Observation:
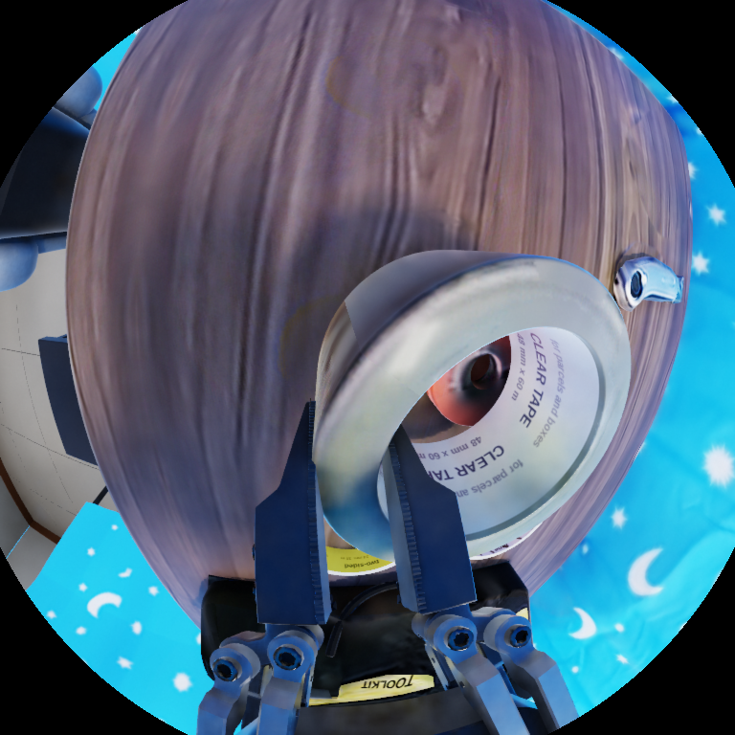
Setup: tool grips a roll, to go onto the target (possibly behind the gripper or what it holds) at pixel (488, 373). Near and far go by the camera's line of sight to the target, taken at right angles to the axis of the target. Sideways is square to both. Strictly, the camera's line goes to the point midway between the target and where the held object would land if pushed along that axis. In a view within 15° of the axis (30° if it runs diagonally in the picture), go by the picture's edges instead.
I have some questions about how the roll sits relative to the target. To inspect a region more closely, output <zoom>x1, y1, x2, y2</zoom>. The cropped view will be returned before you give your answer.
<zoom>180, 50, 630, 500</zoom>
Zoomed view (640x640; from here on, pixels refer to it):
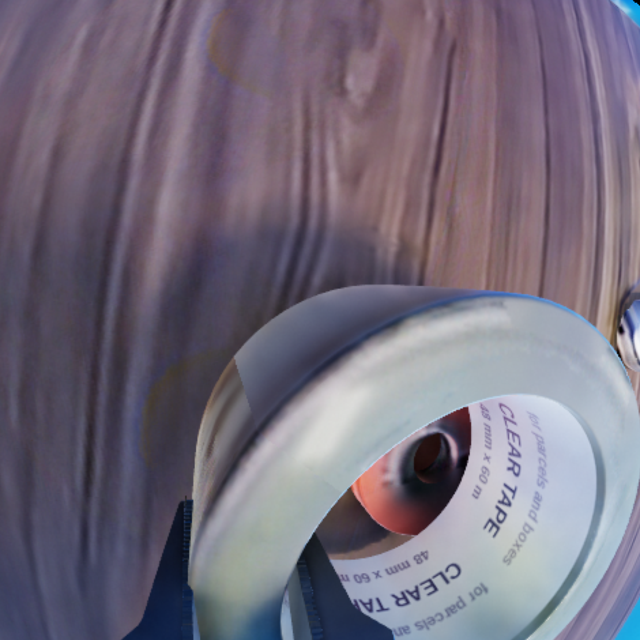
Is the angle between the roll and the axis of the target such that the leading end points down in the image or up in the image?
up
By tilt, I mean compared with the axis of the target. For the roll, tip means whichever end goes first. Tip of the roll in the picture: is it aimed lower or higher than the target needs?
higher
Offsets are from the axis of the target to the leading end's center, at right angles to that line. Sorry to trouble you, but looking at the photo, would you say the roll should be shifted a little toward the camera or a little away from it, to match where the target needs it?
away
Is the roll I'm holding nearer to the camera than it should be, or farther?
It's nearer than it should be.
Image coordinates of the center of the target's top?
x=438, y=460
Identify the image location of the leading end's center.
x=371, y=462
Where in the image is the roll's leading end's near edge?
x=226, y=363
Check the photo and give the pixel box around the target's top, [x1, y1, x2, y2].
[357, 372, 504, 537]
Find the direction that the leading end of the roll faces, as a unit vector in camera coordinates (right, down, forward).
[-0.13, -0.39, 0.91]
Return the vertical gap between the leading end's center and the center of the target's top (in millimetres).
9 mm
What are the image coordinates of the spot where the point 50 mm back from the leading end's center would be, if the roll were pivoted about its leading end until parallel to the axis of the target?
x=447, y=536
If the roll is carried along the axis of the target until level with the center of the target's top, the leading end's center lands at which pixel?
x=361, y=453
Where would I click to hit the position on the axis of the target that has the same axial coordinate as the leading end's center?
x=450, y=468
